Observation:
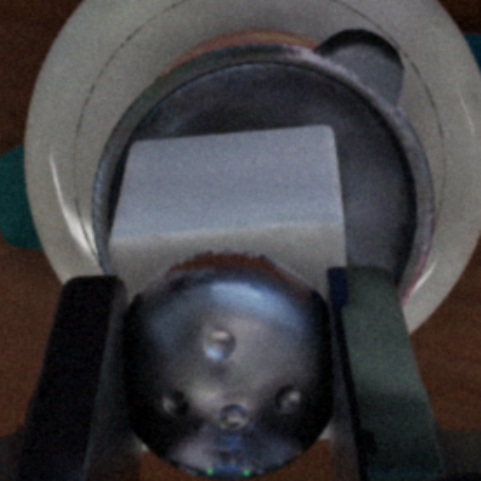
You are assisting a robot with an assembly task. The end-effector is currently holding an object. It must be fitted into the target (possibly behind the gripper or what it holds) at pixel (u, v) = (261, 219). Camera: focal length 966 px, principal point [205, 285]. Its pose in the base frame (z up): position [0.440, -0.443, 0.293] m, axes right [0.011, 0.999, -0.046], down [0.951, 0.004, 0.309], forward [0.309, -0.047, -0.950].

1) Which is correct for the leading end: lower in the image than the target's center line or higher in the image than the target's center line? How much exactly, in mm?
0.6 mm higher

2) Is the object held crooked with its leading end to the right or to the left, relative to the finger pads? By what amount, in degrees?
1 deg right

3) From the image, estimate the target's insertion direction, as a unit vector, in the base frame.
[0.00, 0.00, -1.00]

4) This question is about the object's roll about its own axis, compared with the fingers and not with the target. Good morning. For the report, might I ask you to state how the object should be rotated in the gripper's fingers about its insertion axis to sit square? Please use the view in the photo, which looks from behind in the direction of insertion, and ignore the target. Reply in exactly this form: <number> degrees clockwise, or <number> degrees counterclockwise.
2 degrees clockwise

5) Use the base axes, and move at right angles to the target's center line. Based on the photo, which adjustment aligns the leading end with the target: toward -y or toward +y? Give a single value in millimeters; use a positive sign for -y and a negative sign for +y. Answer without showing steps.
-4.2

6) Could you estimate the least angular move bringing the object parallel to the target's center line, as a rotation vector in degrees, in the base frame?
[0, 2, 0]

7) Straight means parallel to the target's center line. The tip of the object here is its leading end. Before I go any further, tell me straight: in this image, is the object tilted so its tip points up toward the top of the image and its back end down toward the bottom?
No

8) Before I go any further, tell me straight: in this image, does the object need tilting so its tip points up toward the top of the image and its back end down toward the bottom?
Yes
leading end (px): [238, 230]
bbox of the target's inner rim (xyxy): [109, 63, 415, 361]
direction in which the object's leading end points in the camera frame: [0.05, -0.27, 0.96]
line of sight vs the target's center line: 14 deg

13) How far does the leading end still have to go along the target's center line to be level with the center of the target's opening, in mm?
Unclear from nearly end-on: roughly 0 to 20 mm. A side view would settle it.
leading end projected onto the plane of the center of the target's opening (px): [239, 216]
